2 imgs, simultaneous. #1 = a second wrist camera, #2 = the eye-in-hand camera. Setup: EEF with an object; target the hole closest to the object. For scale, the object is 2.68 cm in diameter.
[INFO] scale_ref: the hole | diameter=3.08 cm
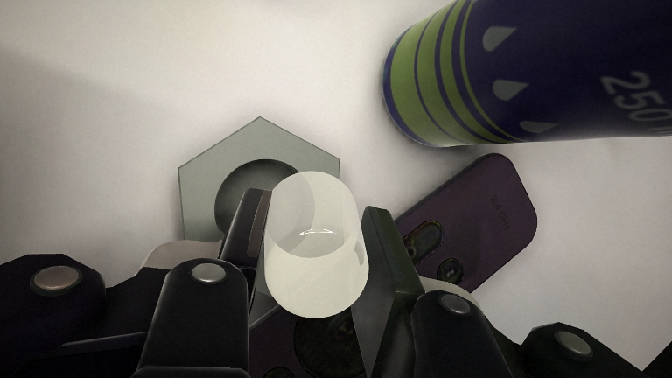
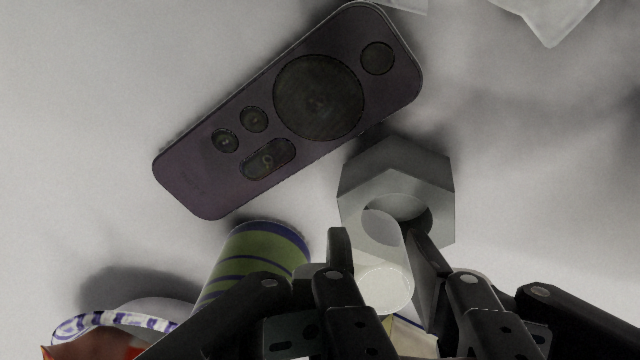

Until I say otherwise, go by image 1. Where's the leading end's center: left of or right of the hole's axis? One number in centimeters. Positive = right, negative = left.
1.09
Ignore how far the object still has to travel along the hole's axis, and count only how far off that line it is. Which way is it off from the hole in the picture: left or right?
Right
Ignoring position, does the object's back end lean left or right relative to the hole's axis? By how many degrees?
Left, 12 degrees
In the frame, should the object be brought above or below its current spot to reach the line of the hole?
Above
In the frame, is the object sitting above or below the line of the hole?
Below
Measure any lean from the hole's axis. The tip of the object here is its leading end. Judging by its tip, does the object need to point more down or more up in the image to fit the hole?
down
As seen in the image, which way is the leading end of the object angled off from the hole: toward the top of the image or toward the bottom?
top
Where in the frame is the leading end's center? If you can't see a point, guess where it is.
x=310, y=215
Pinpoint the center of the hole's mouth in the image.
x=266, y=209
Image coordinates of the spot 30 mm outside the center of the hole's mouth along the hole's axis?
x=285, y=223
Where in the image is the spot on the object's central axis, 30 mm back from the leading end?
x=316, y=262
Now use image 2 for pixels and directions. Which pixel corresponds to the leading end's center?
x=369, y=238
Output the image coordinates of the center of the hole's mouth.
x=396, y=221
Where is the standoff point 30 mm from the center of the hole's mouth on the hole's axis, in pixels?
x=395, y=273
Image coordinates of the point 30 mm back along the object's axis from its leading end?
x=380, y=280
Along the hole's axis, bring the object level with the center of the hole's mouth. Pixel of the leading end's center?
x=371, y=219
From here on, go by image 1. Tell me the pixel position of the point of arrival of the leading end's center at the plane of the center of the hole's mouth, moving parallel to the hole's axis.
x=301, y=210
